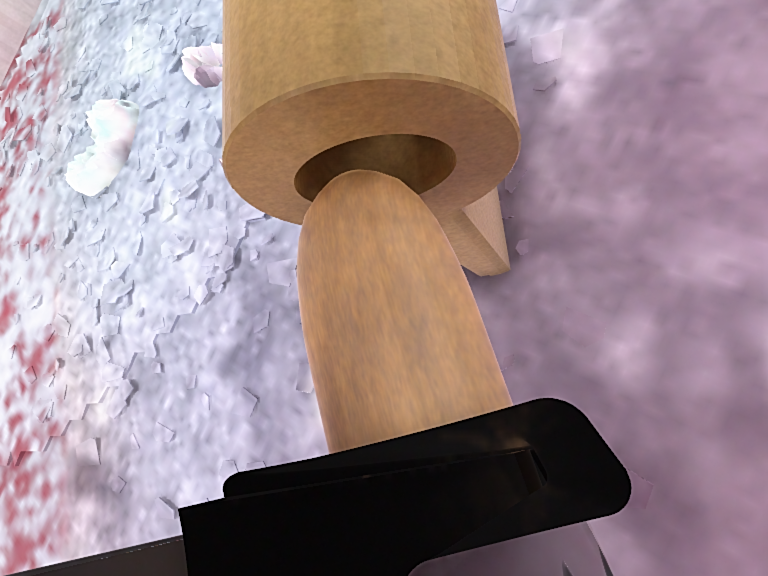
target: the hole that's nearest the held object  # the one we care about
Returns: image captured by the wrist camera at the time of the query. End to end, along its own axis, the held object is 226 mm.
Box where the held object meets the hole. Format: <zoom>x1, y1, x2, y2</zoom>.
<zoom>130, 80, 490, 440</zoom>
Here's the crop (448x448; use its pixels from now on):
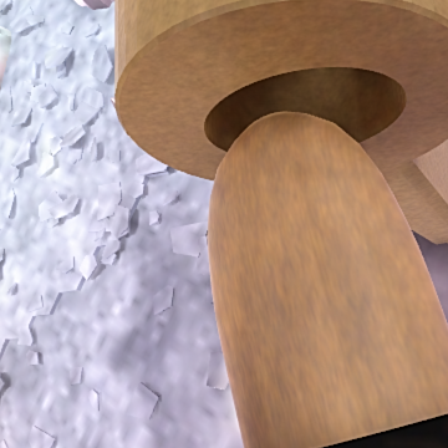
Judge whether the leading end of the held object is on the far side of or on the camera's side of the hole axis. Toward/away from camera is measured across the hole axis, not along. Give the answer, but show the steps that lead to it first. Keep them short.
Leading end at [270, 124], hole at [303, 119]
Gap along the axis ≈ 1.1 mm
Pushed straight in, it lands at [269, 117]
Its miss has a component of 4.4 px towards the camera
Scale that way ≈ 3.3 px/mm
Offset = 4.4 / 3.3 = 1.3 mm
Answer: Camera's side
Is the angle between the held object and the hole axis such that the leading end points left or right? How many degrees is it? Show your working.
Leading end at [270, 124]
30 mm back along its center line: [325, 314]
If it were straight, that would be at [284, 325]
The difference has a component of 41.5 px right
At about 7.55 px/mm, that's 41.5 / 7.55 = 5.5 mm
Its back end leans asin(5.5 / 30) = 11° that way, so its leading end points left
Answer: Left, 11°
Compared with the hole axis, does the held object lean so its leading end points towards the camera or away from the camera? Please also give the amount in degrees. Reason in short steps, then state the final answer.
If it were straight, the held object would be seen about 62° from end-on
It's seen about 57° from end-on
Its back end leans 62 - 57 = 5° towards the camera, so its leading end points away from the camera
Answer: Away, 5°
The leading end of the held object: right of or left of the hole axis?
Left
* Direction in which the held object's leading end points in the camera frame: [-0.27, -0.90, 0.34]
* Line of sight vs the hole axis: 62°
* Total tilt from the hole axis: 12°
